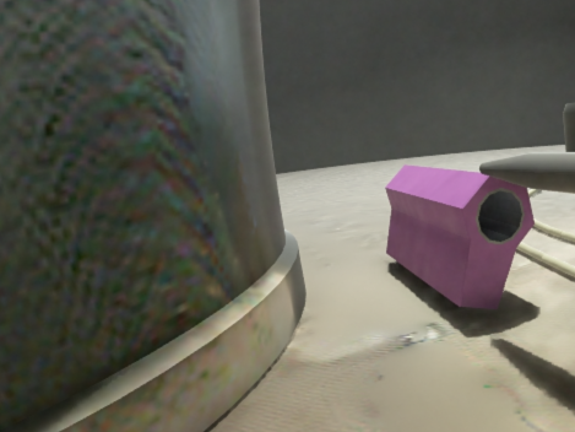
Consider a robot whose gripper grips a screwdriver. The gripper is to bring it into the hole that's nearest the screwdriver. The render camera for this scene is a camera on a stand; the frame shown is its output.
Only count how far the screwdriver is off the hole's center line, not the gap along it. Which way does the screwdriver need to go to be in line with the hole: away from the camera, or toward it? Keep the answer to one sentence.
It needs to go away from the camera.

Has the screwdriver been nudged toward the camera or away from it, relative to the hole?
Toward it

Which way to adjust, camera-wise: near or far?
Far.

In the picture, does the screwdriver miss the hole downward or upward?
It misses upward in the picture.

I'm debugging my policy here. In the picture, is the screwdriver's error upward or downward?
Upward

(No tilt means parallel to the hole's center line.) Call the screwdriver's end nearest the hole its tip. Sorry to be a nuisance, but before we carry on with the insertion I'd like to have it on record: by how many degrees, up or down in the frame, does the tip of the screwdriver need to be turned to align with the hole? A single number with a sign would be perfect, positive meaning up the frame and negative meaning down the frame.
+1.7°

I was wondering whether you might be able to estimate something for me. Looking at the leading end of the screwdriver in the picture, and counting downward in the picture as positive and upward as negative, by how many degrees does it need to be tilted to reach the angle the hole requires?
-1.7°

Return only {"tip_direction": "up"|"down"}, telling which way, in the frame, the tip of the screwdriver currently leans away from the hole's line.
{"tip_direction": "down"}
